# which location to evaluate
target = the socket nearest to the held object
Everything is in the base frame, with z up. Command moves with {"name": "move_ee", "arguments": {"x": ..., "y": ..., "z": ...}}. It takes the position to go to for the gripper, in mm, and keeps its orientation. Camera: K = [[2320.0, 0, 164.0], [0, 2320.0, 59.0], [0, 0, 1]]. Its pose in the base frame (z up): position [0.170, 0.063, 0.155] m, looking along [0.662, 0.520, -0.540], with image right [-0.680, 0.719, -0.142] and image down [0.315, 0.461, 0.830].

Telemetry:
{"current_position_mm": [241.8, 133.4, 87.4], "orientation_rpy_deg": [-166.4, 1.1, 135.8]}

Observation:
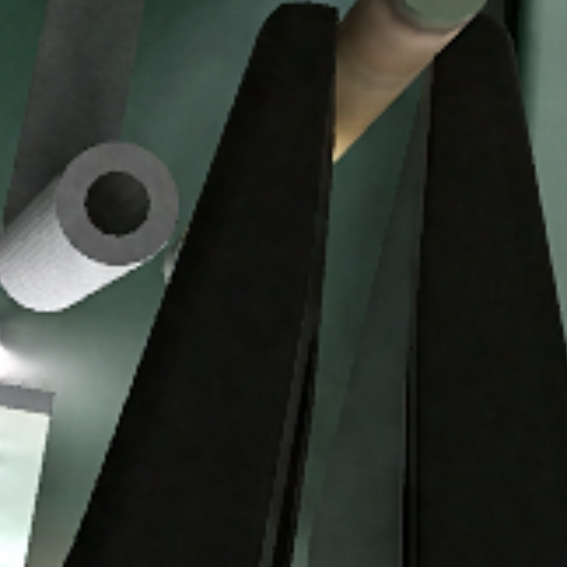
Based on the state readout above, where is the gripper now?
[241.8, 133.4, 87.4]
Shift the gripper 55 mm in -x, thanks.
{"name": "move_ee", "arguments": {"x": 186.8, "y": 133.4, "z": 87.4}}
